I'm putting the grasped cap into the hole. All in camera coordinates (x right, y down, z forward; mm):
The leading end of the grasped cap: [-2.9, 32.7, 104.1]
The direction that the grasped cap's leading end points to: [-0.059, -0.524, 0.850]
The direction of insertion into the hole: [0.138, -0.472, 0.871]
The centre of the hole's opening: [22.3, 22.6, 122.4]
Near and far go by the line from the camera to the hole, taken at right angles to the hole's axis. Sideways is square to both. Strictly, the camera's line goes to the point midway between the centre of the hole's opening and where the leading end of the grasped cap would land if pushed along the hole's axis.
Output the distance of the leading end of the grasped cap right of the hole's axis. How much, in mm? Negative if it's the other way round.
-22.1
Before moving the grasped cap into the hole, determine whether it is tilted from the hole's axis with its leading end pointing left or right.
Left
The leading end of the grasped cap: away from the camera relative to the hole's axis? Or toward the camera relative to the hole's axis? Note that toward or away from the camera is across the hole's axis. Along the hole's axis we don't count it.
Away
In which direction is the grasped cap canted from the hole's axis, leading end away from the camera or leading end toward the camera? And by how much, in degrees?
Toward, 3 degrees
